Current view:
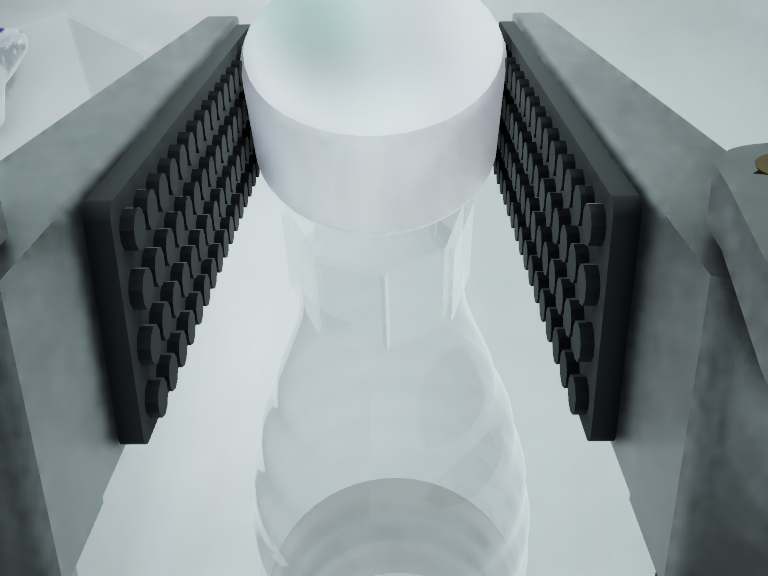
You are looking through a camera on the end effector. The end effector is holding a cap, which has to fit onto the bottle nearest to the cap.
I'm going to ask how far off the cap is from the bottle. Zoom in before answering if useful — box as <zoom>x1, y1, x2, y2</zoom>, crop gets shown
<zoom>160, 0, 580, 420</zoom>
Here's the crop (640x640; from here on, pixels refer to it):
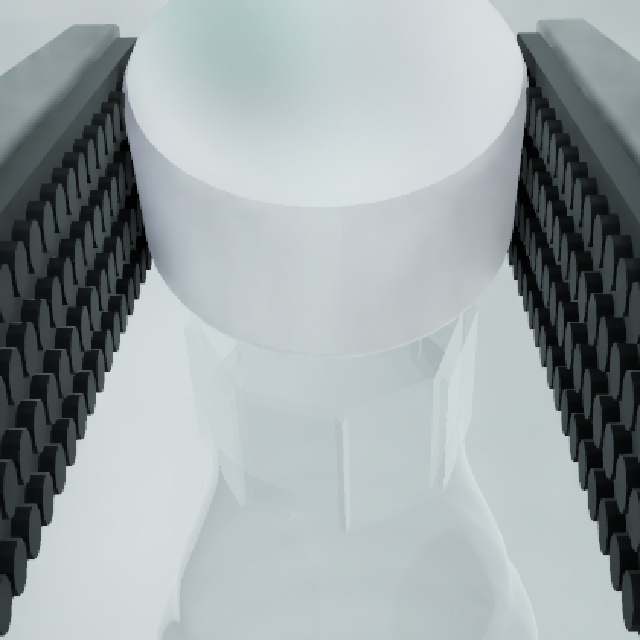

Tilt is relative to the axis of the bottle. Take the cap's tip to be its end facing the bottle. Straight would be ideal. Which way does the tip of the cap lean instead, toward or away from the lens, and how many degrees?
Away from the lens, 7°

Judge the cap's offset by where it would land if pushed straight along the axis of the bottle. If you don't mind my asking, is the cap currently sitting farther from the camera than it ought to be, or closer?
farther

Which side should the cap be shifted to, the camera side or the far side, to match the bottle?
The camera side, 3 mm.
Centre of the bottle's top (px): (330, 317)
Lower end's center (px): (329, 228)
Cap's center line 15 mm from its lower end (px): (325, 100)
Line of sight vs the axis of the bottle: 48 degrees
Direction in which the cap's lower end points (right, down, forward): [0.01, 0.59, 0.81]
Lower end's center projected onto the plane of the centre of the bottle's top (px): (331, 299)
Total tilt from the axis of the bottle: 7 degrees
